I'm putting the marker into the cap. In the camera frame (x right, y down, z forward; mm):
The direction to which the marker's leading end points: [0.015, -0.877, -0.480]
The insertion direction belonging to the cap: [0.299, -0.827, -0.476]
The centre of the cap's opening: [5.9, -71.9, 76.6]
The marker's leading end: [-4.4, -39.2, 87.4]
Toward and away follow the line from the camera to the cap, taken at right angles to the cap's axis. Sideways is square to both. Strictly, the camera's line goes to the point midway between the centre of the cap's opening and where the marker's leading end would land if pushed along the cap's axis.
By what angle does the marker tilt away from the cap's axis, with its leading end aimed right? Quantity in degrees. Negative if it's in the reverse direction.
-16

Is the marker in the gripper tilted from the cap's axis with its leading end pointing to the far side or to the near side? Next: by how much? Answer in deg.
Far side, 2 degrees

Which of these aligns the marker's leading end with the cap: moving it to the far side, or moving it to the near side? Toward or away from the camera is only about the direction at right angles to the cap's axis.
Far side
